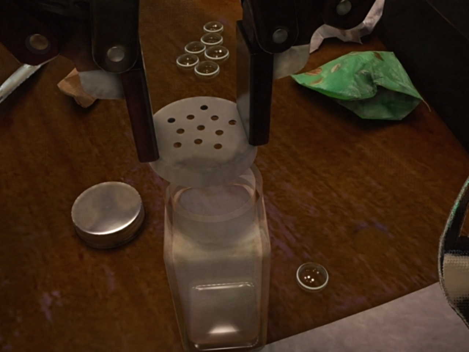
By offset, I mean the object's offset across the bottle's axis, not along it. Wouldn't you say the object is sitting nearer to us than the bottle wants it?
No
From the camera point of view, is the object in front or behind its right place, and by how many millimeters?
Behind, 7.3 mm
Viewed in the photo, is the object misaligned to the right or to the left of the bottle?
Left
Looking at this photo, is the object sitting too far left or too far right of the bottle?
It's sitting too far left.
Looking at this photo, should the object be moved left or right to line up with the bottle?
It should be moved right.
